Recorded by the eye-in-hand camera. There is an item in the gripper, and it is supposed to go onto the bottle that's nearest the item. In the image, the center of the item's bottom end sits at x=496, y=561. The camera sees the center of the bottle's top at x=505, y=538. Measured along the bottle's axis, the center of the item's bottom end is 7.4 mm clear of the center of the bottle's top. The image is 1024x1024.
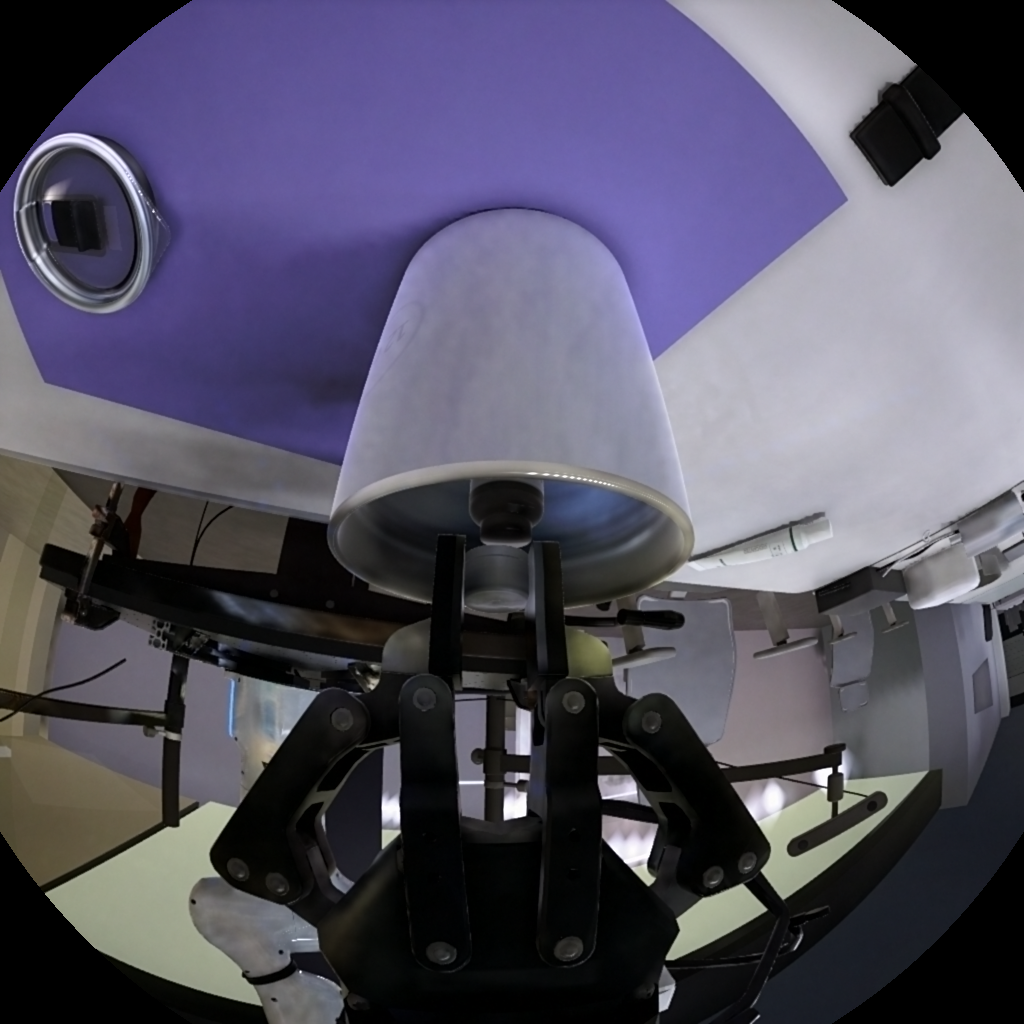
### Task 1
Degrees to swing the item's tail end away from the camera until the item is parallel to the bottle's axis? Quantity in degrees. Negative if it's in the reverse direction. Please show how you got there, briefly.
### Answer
If it were straight, the item would be seen about 70° from end-on
It's seen about 63° from end-on
Its tail end leans 70 - 63 = 7° towards the camera, so its leading end points away from the camera
Answer: +7
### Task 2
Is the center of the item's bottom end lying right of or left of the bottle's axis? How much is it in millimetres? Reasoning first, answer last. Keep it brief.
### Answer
Leading end at x=496, y=561, bottle at x=505, y=538
Gap along the axis ≈ 7.4 mm
Pushed straight on, it lands at x=497, y=539
Its miss has a component of 8.6 px left
Scale that way ≈ 3.22 px/mm
Offset = 8.6 / 3.22 = 2.7 mm
Answer: Left, 2.7 mm
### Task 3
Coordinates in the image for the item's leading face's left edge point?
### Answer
x=461, y=560
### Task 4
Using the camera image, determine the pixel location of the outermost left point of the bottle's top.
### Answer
x=479, y=538
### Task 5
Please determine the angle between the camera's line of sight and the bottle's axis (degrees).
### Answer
67°
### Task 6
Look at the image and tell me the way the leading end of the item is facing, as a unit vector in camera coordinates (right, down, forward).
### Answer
[-0.01, -0.83, 0.56]
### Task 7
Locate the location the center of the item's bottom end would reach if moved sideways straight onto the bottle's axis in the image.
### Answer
x=505, y=561
